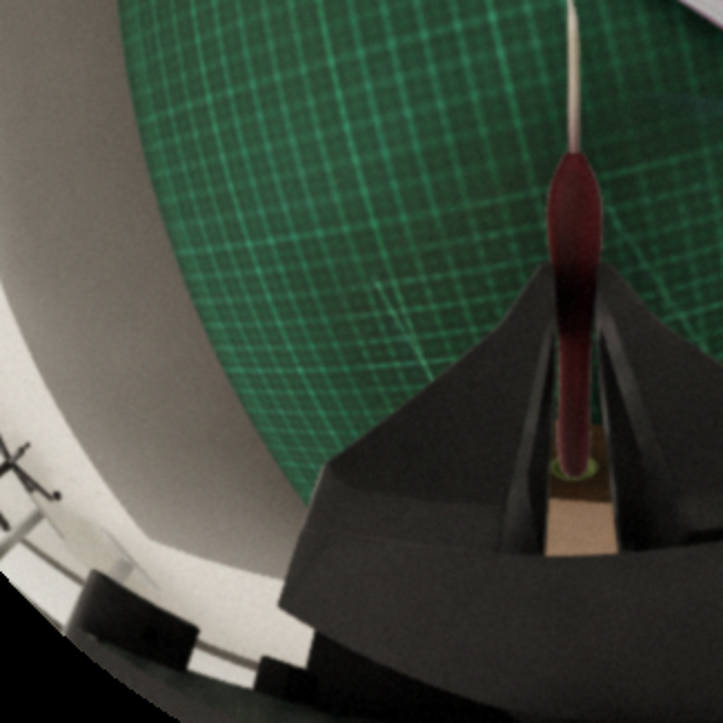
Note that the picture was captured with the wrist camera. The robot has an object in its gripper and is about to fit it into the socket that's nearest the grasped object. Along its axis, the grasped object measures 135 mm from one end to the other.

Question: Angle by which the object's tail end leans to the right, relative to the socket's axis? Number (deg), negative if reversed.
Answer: 0
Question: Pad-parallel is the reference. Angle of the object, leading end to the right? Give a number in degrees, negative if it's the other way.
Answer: -1
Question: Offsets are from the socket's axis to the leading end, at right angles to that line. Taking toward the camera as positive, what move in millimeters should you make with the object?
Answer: -5.4 mm
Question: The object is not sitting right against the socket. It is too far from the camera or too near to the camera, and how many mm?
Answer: Too near to the camera, by 5.4 mm.
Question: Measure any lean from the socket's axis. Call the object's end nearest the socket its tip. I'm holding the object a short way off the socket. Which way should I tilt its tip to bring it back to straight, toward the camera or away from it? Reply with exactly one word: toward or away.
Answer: toward
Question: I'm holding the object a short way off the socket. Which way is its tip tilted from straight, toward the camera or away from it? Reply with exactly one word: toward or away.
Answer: away
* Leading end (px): (574, 473)
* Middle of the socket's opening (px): (574, 466)
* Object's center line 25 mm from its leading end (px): (574, 418)
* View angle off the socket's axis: 43°
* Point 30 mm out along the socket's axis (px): (575, 396)
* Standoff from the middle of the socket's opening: 2.9 mm
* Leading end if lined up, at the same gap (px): (574, 460)
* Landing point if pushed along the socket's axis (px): (573, 479)
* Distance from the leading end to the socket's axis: 5.4 mm
